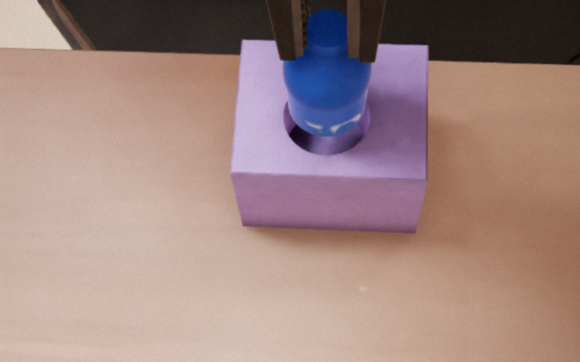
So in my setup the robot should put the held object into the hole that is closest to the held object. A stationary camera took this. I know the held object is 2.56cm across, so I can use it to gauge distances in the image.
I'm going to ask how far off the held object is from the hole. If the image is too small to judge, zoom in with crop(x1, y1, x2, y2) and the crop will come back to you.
crop(230, 10, 420, 200)
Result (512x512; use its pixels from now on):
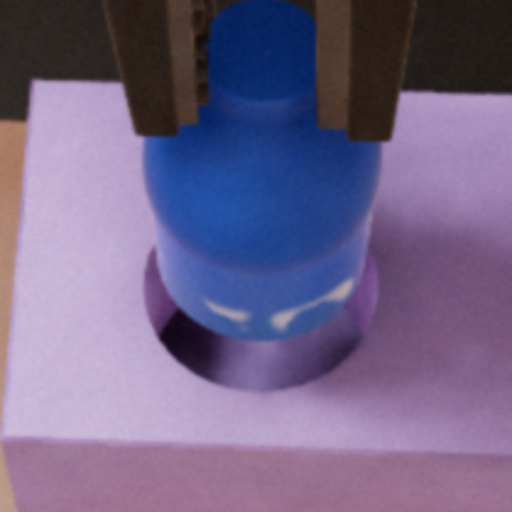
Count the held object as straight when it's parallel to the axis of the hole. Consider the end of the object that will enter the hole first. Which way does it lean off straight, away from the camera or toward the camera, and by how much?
Toward the camera, 3°
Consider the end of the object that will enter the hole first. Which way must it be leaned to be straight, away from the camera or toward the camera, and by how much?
Away from the camera, 3°
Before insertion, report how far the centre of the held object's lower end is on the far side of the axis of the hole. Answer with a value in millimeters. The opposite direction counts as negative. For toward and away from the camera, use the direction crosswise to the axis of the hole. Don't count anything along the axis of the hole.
-0.1
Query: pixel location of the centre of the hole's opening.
(260, 285)
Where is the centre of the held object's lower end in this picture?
(260, 253)
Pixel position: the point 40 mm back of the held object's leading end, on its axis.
(263, 53)
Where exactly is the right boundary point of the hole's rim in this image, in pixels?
(378, 283)
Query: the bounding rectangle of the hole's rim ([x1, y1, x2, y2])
[144, 182, 377, 391]
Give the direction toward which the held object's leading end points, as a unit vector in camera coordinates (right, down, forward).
[0.03, 0.44, 0.90]
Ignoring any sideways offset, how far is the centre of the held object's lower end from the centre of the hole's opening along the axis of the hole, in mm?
8.4 mm
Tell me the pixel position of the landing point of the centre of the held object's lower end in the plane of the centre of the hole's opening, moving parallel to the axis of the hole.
(261, 285)
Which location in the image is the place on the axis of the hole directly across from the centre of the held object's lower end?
(260, 252)
